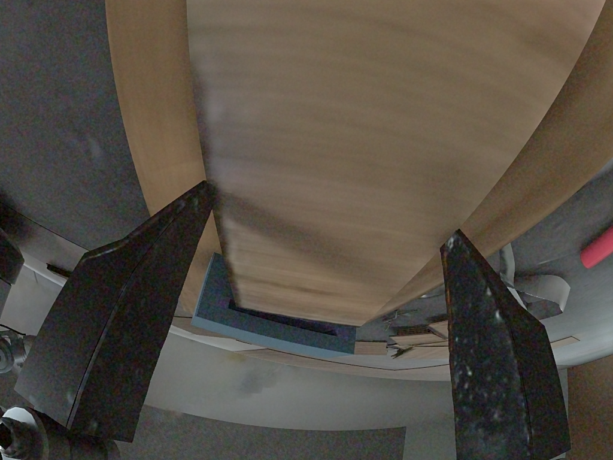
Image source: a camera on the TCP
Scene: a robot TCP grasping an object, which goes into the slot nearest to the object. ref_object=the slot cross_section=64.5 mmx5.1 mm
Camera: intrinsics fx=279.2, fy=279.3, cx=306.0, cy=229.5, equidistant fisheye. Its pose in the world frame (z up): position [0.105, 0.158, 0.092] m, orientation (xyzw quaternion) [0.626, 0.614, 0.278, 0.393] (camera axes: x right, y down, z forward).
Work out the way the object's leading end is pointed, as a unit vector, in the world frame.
[0.97, -0.22, 0.06]
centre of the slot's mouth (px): x=287, y=320
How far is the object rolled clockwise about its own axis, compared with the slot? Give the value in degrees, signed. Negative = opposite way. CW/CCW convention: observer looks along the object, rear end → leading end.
0
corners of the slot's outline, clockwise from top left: x=230, y=298, x=338, y=328, x=337, y=336, x=227, y=308
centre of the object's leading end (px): x=298, y=316
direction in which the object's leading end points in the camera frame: [-0.14, 0.57, 0.81]
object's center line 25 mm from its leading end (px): x=306, y=298
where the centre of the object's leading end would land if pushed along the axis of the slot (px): x=288, y=320
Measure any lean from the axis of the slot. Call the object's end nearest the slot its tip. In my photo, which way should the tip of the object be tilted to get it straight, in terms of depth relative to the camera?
Toward the camera
